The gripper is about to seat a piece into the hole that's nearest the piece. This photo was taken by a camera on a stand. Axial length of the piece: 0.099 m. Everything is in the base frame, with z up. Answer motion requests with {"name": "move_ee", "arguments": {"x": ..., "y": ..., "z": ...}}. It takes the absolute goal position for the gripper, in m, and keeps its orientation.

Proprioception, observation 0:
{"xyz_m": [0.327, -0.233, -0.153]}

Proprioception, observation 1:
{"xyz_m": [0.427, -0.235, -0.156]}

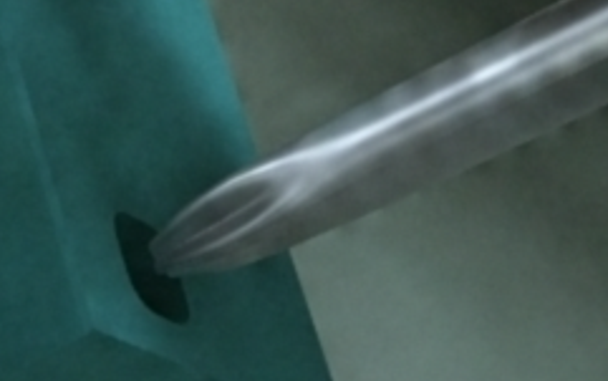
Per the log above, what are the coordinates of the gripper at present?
[0.427, -0.235, -0.156]

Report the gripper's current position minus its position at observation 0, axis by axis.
[0.100, -0.002, -0.003]
